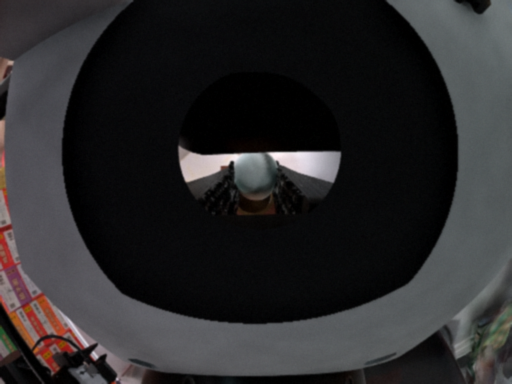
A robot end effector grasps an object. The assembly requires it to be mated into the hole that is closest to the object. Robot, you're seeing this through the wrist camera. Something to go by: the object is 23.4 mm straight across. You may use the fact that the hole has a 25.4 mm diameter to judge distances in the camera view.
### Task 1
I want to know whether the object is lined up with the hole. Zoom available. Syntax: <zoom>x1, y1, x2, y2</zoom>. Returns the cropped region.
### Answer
<zoom>220, 140, 320, 240</zoom>
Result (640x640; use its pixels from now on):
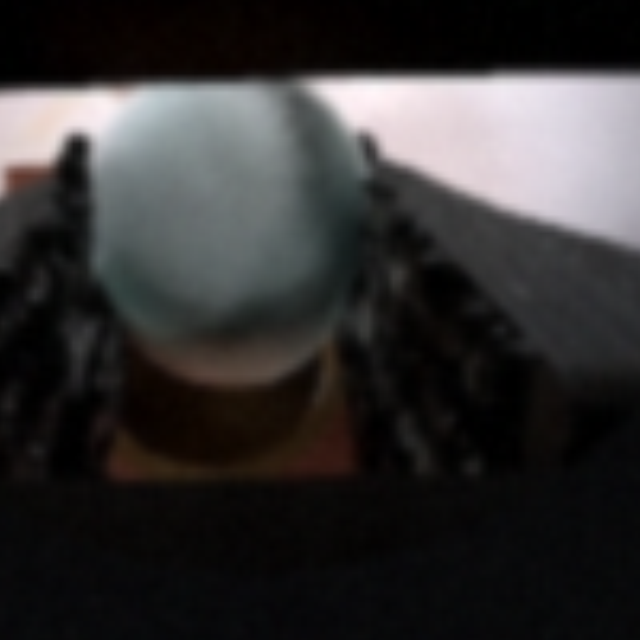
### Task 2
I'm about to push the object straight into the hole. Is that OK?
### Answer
Not yet. Tilt the object's rear end 3° down in the image, pivoting on its leading end. Move the object 2.2 mm left and 6.3 mm down in the image. Then guide it straight in.
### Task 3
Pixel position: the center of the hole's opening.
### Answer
(209, 341)
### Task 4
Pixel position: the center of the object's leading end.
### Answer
(230, 264)
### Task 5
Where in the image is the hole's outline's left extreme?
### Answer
(83, 341)
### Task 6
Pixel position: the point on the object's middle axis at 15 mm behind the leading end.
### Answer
(227, 227)
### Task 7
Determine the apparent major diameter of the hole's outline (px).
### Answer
251
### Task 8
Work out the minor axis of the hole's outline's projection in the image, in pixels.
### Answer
247
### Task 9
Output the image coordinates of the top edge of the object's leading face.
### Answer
(230, 146)
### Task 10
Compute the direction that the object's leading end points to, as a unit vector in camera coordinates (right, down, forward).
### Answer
[0.02, 0.17, 0.99]
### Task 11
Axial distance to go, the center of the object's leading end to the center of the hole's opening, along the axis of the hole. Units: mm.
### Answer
Hard to tell when looking along the axis: about 0 to 12 mm. A side view would settle it.
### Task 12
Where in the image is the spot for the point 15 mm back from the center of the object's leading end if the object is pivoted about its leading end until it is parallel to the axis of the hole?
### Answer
(231, 236)
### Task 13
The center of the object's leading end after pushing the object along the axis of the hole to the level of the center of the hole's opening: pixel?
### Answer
(230, 279)
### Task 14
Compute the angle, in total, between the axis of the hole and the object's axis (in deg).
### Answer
3
